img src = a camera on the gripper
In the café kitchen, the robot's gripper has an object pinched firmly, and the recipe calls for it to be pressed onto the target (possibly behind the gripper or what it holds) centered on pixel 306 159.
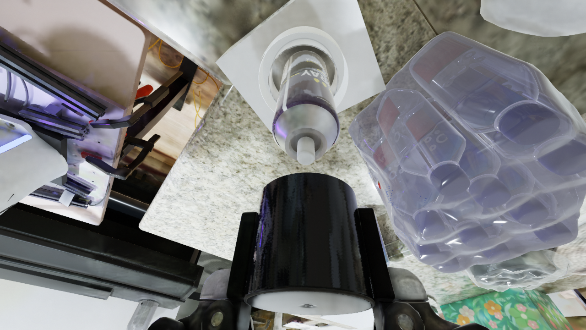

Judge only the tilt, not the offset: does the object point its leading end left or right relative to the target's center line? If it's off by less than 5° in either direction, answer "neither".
neither
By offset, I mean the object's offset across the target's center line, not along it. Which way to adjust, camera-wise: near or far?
Near.
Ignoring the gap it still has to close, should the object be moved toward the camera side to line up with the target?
Yes
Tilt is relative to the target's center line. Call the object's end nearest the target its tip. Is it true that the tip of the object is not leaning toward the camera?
No
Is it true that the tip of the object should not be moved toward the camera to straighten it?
Yes
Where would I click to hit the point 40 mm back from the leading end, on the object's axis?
(307, 284)
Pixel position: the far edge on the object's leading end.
(307, 225)
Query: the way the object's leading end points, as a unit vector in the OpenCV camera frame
[0.04, -0.74, 0.67]
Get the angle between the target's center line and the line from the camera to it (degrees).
41°
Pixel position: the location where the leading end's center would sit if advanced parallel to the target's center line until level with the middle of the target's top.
(306, 162)
